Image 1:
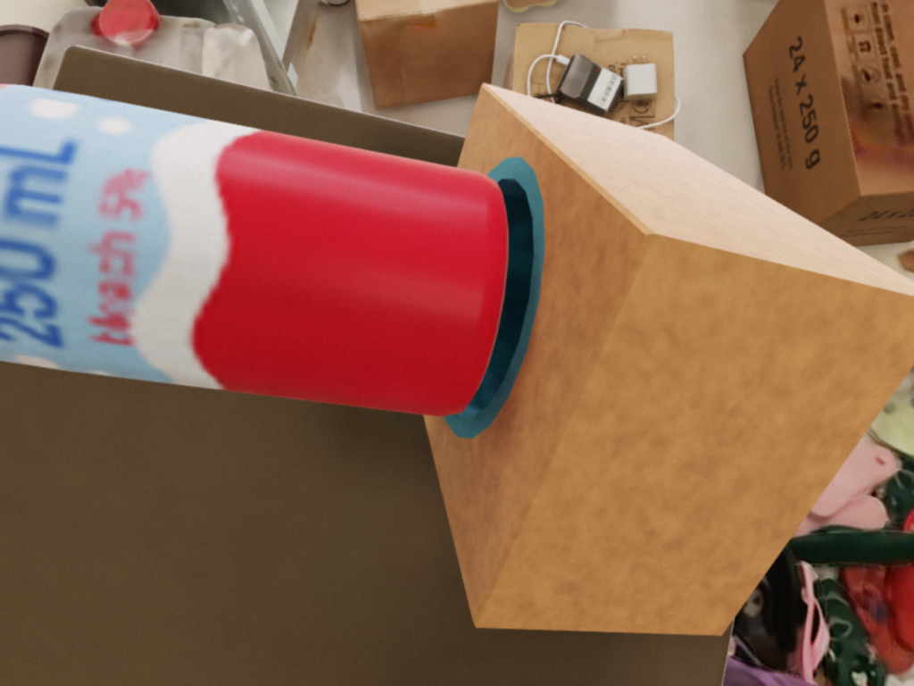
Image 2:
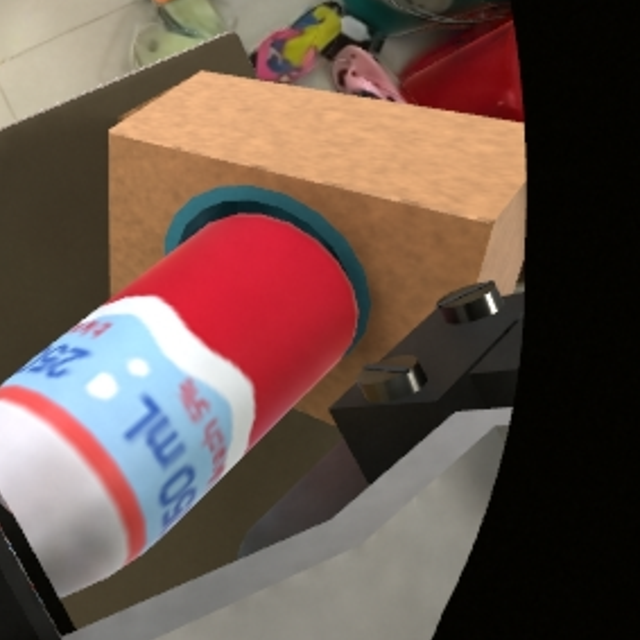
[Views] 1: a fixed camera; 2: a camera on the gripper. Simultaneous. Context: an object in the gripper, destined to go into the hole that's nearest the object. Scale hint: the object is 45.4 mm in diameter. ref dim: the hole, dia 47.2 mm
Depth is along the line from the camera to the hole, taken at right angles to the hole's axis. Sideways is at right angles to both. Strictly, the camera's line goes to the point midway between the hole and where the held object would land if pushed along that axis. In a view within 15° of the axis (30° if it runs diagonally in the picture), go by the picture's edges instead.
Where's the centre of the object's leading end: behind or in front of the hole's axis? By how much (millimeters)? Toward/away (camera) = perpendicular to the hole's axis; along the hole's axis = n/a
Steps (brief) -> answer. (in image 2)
Image 2: leading end at (275, 286), hole at (257, 281)
Image 1: leading end at (478, 299), hole at (481, 298)
Let g be the gap along the axis, d the offset away from image 2's camera, and s the offset downward in image 2
s ≈ 3.9 mm
In image 2 it looks -2.0 mm out along the axis: 0.65 g + 0.76 d - 0.01 s = -2.0
In image 1 it looks 0.4 mm out along the axis: 0.95 g + 0.26 d - 0.19 s = 0.4
Solving: g = 2.5 mm, d = -4.7 mm
=> In front, 4.7 mm

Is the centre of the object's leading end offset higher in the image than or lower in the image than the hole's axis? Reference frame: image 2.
Lower

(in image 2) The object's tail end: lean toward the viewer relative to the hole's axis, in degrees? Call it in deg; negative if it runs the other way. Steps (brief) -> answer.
If it were straight, the object would be seen about 40° from end-on
It's seen about 47° from end-on
Its tail end leans 47 - 40 = 7° away from the viewer, so its leading end points toward the viewer
=> -7

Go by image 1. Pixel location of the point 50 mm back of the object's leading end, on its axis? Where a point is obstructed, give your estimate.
(203, 255)

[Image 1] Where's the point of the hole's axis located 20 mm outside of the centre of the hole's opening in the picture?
(383, 279)

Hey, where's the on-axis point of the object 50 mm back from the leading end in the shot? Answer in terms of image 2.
(151, 394)

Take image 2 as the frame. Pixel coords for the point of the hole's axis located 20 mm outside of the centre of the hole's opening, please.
(218, 318)

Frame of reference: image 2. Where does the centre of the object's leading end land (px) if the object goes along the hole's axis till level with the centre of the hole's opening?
(279, 281)

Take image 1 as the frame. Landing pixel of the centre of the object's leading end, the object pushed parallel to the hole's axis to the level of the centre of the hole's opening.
(491, 301)

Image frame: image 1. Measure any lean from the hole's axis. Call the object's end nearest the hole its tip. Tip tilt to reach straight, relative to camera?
7° away from the camera.
